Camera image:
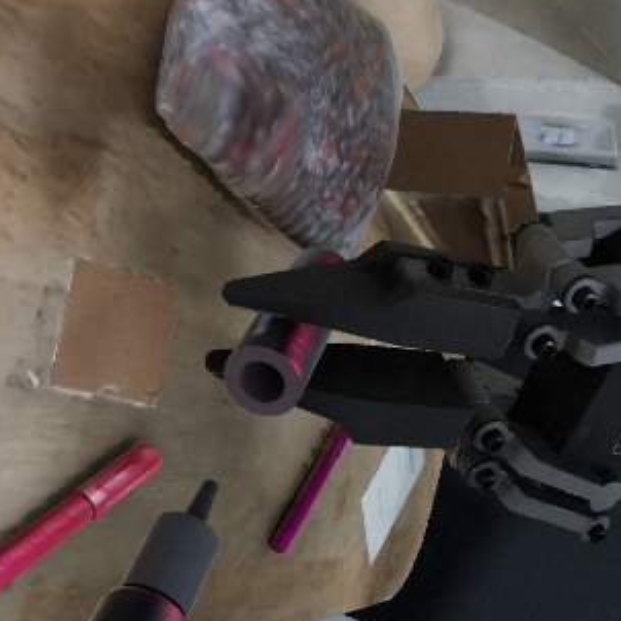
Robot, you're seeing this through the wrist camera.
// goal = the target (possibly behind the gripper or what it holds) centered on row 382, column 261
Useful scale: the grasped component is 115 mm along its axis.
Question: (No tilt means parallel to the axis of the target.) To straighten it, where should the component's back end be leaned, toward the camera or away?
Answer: It should be leaned toward the camera.
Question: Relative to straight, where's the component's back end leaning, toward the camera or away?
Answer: It's leaning away from the camera.
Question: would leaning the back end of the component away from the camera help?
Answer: no
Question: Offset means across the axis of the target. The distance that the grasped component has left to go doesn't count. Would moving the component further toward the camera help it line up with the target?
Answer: Yes
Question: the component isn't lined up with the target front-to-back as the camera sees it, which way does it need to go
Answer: forward, toward the camera
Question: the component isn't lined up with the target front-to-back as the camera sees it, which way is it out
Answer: back, away from the camera
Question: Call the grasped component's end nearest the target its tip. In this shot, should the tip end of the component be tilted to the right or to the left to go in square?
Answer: It should be tilted to the right.
